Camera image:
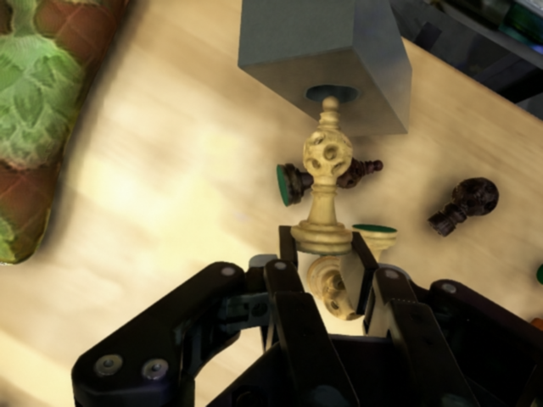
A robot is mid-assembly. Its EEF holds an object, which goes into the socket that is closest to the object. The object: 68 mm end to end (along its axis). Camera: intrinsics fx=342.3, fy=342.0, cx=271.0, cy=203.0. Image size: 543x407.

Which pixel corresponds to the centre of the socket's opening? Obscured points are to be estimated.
(331, 94)
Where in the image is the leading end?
(331, 96)
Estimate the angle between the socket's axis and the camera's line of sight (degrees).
71 deg
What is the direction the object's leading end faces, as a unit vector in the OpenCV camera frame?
[0.06, -1.00, -0.07]
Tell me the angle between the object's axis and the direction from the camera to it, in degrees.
76 deg
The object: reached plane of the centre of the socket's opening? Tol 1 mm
Yes
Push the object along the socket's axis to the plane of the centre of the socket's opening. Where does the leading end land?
(331, 94)
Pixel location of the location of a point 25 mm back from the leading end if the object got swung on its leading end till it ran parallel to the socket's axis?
(327, 152)
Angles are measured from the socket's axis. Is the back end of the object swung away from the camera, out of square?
Yes
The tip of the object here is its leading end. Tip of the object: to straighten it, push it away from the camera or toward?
Away
